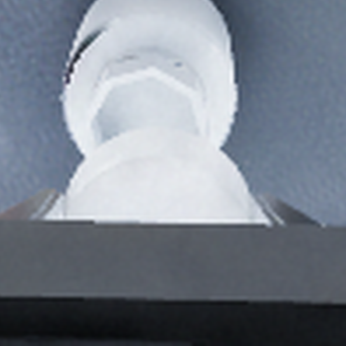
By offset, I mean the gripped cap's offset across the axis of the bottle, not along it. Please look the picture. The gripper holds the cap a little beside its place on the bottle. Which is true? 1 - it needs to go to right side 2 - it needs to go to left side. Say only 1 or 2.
2

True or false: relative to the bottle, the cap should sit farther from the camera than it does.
True

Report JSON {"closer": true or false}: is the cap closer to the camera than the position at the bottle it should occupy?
{"closer": true}
